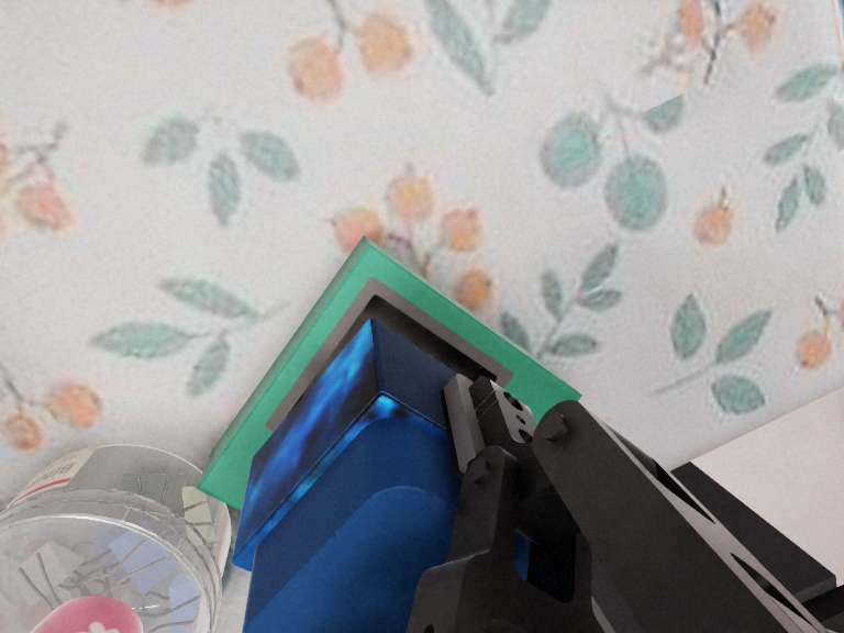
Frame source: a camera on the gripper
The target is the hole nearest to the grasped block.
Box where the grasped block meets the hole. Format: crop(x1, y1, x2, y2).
crop(90, 123, 600, 633)
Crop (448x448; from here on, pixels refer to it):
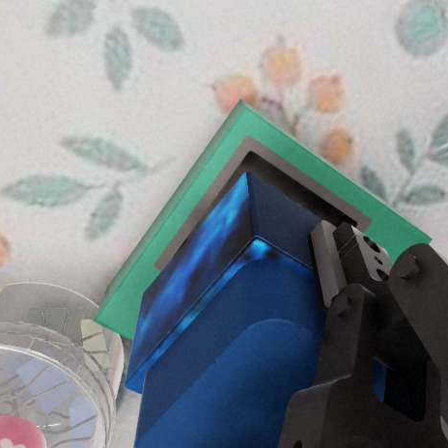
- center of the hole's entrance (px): (266, 242)
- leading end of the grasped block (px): (262, 275)
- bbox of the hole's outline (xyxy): [168, 149, 358, 325]
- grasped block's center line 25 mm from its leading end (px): (269, 326)
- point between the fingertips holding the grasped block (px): (271, 315)
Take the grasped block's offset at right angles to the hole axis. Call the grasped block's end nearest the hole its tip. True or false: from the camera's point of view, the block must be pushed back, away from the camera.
True
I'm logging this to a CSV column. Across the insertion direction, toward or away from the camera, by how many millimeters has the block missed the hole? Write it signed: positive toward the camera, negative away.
8.2
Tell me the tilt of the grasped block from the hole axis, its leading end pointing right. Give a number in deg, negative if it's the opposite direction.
4
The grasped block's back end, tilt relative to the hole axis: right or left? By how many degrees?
4° left
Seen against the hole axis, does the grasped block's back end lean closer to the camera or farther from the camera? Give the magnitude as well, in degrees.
11° farther
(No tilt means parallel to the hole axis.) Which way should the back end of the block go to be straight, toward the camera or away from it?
Toward the camera, by 11°.
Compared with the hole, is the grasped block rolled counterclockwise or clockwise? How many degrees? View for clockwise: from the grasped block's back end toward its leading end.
1° clockwise
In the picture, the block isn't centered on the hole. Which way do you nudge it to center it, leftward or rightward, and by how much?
Rightward, 5.2 mm
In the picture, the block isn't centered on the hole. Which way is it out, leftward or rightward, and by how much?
Leftward, 5.2 mm
